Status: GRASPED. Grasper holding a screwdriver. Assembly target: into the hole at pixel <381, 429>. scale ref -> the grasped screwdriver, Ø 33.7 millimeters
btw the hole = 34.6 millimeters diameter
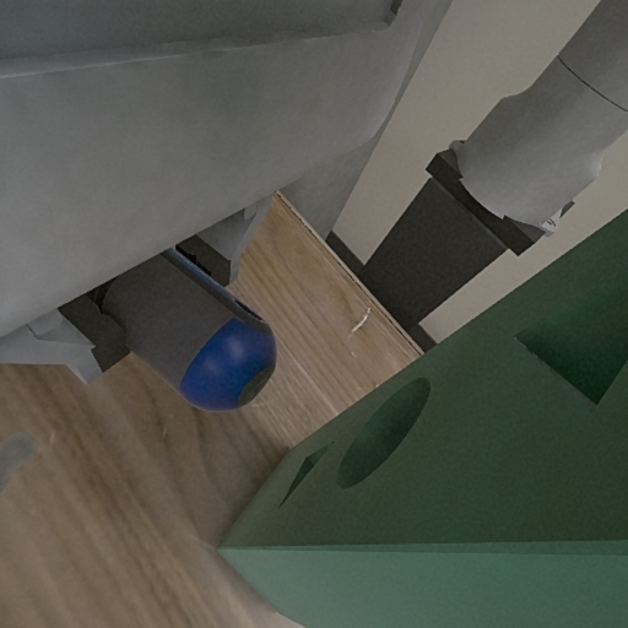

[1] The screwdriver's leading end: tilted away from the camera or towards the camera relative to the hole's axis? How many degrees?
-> 6.3 degrees towards
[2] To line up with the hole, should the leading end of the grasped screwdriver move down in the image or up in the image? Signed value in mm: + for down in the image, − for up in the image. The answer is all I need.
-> -14
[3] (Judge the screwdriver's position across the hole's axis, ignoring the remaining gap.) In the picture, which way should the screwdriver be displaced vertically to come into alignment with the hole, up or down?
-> Up
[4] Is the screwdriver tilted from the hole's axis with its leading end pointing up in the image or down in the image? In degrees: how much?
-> 3.0 degrees up
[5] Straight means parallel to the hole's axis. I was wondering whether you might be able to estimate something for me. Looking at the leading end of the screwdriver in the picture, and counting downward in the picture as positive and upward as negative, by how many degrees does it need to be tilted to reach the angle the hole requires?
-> +3.0°
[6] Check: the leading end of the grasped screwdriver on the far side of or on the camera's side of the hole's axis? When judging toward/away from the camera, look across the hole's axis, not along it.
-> Far side
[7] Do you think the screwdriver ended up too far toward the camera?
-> No
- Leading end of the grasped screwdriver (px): (261, 387)
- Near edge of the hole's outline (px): (403, 439)
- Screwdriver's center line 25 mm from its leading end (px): (202, 338)
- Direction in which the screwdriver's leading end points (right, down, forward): [0.78, 0.59, -0.19]
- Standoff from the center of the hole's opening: 31 mm
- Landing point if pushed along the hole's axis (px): (337, 458)
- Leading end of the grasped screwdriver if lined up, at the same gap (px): (291, 347)
